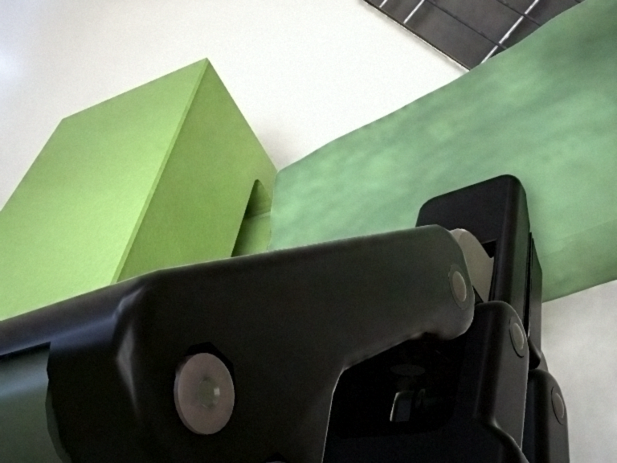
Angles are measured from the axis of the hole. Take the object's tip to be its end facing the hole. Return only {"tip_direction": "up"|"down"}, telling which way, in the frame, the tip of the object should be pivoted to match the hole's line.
{"tip_direction": "up"}
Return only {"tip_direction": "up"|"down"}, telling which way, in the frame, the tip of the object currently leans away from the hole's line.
{"tip_direction": "down"}
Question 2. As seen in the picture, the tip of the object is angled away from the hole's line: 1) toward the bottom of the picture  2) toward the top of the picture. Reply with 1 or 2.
1
